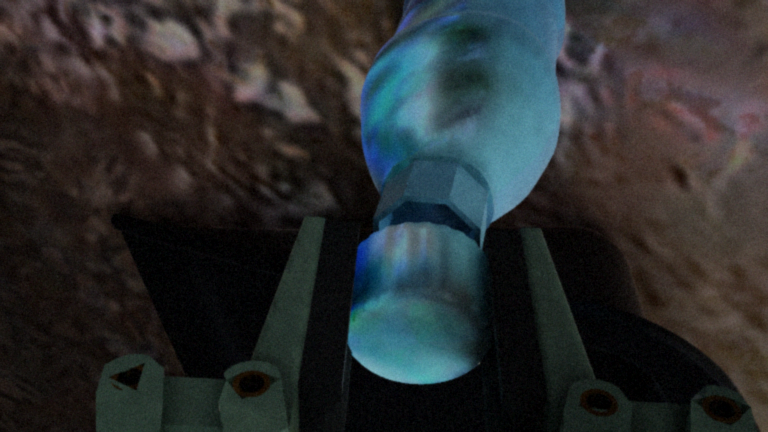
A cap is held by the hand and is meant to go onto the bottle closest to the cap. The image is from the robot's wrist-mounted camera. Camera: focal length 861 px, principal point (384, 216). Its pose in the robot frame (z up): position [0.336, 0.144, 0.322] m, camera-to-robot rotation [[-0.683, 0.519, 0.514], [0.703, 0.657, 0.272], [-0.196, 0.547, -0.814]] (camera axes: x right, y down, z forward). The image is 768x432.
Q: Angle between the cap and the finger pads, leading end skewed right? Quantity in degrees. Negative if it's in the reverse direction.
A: 0
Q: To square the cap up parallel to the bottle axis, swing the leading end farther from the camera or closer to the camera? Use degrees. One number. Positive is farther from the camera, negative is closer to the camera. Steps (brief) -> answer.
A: Leading end at (419, 272)
10 mm back along its center line: (418, 306)
If it were straight, that would be at (411, 300)
The difference has a component of 4.5 px farther from the camera
At about 3.58 px/mm, that's 4.5 / 3.58 = 1.3 mm
Its back end leans asin(1.3 / 10) = 7° that way, so its leading end points closer to the camera
So: 7
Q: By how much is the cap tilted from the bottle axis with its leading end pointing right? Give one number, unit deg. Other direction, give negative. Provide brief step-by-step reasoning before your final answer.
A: Leading end at (419, 272)
10 mm back along its center line: (418, 306)
If it were straight, that would be at (411, 300)
The difference has a component of 8.3 px right
At about 4.7 px/mm, that's 8.3 / 4.7 = 1.8 mm
Its back end leans asin(1.8 / 10) = 10° that way, so its leading end points left
So: -10
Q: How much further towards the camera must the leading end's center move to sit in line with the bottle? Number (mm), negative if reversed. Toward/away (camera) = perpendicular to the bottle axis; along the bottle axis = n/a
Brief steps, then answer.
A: Leading end at (419, 272), bottle at (425, 242)
Gap along the axis ≈ 9.0 mm
Pushed straight on, it lands at (425, 249)
Its miss has a component of 6.1 px farther from the camera
Scale that way ≈ 3.49 px/mm
Offset = 6.1 / 3.49 = 1.7 mm
So: 1.7
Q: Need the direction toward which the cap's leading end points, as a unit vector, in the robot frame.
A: [-0.01, -0.22, -0.98]
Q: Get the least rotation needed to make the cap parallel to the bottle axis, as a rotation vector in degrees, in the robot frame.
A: [13, 0, 0]
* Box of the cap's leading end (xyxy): [347, 220, 490, 319]
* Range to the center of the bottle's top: 19.8 cm
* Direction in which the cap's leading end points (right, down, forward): [0.04, -0.68, 0.73]
